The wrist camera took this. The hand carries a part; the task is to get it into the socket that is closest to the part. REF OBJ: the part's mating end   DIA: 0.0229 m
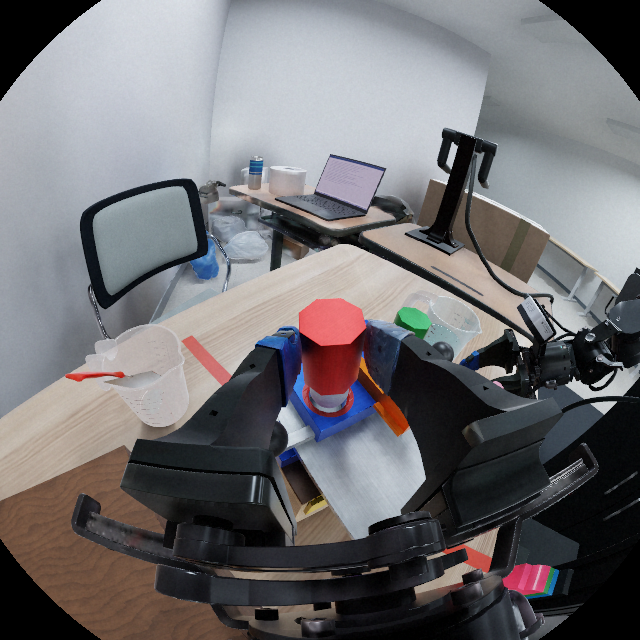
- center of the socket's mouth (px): [328, 394]
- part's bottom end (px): [329, 393]
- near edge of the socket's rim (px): [323, 411]
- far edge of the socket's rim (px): [333, 379]
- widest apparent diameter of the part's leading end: 35 px
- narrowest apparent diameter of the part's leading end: 30 px
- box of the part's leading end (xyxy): [311, 379, 346, 408]
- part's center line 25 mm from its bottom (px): [330, 370]
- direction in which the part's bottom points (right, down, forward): [0.01, 0.71, 0.71]
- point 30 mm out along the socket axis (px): [338, 363]
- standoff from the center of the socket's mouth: 5 mm
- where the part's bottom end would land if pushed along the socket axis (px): [327, 398]
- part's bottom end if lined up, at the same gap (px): [329, 390]
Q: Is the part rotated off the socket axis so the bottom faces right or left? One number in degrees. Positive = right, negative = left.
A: +7
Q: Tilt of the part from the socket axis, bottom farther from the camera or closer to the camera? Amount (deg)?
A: 9 degrees farther
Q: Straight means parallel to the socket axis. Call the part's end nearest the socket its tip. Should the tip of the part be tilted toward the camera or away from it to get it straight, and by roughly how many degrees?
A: Toward the camera, 9°
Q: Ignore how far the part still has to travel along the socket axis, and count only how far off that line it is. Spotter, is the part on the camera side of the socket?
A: Yes
